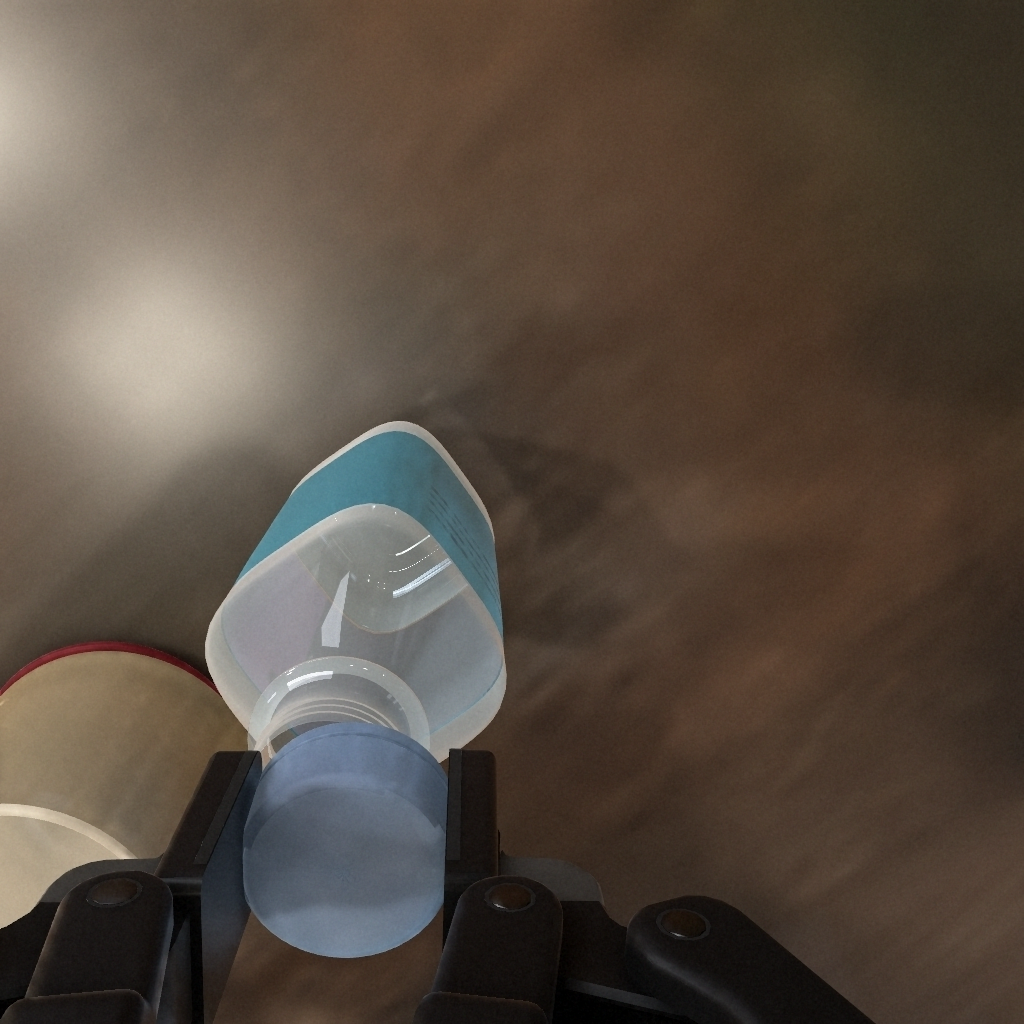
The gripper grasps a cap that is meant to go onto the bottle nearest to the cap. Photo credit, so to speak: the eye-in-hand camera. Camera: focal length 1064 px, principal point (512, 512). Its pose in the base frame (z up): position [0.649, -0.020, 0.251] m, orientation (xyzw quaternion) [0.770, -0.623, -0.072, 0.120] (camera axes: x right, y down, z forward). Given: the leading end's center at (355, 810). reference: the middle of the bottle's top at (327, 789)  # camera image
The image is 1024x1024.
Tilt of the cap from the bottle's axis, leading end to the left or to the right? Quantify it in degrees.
left, 1 degree

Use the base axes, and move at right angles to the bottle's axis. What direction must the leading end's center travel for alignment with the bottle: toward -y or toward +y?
+y

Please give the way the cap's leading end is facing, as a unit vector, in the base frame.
[0.01, 0.01, -1.00]

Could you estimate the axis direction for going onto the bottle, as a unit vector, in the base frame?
[0.00, 0.00, -1.00]

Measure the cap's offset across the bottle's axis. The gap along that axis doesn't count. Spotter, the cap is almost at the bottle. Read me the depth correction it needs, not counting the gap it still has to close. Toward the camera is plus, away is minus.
-3.0 mm

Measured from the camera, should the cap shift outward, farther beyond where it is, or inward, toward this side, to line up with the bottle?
Outward

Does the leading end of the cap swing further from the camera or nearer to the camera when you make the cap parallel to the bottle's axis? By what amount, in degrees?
further, 1 degree

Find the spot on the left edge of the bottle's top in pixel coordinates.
(245, 773)

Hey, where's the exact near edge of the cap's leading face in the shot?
(374, 721)

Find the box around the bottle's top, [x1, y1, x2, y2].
[244, 714, 409, 860]

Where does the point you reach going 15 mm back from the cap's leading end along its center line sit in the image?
(345, 869)

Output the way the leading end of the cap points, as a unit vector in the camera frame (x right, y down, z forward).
[-0.05, -0.29, 0.96]

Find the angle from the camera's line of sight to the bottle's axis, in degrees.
31 degrees

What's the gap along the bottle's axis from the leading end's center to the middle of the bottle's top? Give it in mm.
9.5 mm

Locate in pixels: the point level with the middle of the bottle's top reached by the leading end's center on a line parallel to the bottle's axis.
(360, 778)
